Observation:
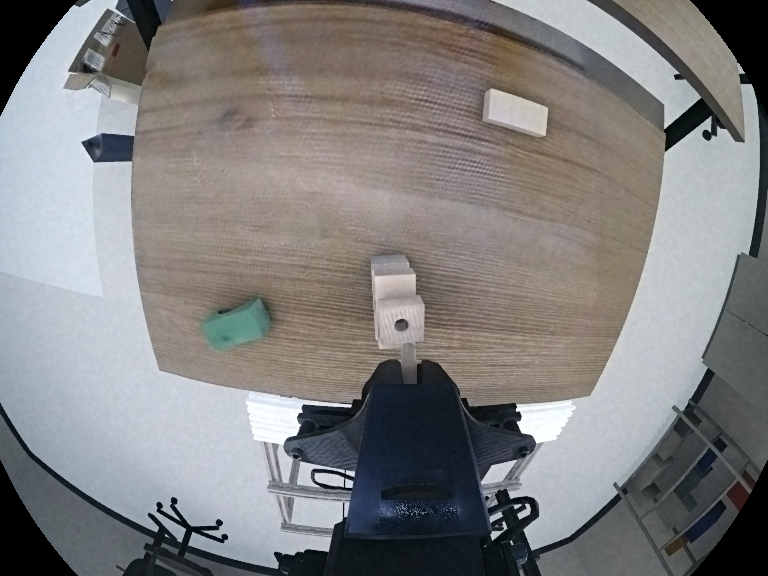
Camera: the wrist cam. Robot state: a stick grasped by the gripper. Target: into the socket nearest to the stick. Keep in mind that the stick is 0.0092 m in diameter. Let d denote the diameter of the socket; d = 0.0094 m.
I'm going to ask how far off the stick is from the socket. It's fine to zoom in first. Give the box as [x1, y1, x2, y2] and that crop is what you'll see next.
[340, 310, 440, 410]
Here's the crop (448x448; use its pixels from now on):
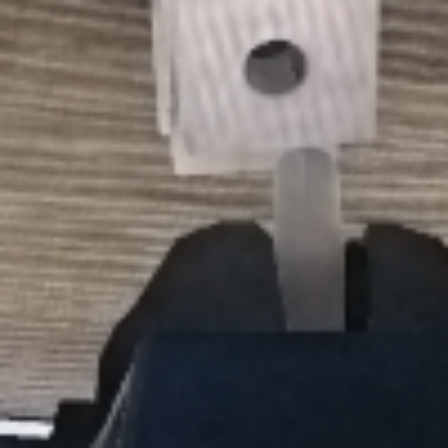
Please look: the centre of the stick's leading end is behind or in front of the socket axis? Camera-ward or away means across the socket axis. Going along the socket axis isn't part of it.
Behind
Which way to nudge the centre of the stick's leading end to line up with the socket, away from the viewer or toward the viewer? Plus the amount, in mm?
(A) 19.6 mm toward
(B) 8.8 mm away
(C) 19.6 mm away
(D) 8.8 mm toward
D
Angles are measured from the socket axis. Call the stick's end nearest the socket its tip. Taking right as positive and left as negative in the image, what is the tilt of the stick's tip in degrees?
7°
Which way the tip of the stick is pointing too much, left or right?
It points too much to the right.
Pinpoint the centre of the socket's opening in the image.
[276, 69]
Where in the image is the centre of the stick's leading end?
[306, 172]
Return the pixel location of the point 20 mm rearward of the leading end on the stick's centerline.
[308, 255]
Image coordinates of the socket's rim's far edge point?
[283, 96]
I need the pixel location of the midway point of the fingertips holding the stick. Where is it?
[309, 290]
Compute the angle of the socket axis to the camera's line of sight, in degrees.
29
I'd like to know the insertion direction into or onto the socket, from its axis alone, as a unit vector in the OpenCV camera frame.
[-0.07, -0.35, 0.93]
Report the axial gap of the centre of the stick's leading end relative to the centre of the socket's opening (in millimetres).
16.0
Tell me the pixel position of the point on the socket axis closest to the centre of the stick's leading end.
[290, 123]
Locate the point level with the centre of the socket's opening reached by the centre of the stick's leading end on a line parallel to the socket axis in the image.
[291, 116]
